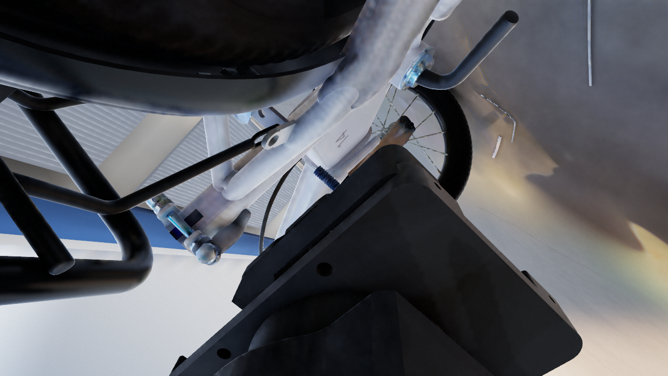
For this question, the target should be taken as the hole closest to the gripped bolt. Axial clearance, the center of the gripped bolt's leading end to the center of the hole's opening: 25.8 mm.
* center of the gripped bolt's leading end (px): (317, 169)
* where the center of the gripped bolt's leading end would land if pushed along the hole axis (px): (282, 138)
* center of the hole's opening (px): (273, 140)
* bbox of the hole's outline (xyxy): [268, 135, 278, 146]

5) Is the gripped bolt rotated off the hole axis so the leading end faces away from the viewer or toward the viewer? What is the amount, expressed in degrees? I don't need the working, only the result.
toward, 1°
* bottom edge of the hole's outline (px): (268, 145)
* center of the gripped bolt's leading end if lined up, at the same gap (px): (308, 173)
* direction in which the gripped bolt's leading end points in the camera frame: [-0.73, -0.66, 0.18]

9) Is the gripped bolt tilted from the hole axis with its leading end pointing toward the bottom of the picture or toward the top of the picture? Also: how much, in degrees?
down, 1°

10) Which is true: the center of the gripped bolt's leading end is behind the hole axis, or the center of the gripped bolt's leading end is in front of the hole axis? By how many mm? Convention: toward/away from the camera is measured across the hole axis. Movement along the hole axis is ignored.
behind, 7 mm

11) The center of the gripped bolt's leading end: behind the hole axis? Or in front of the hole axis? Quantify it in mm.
behind, 7 mm
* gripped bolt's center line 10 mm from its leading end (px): (331, 182)
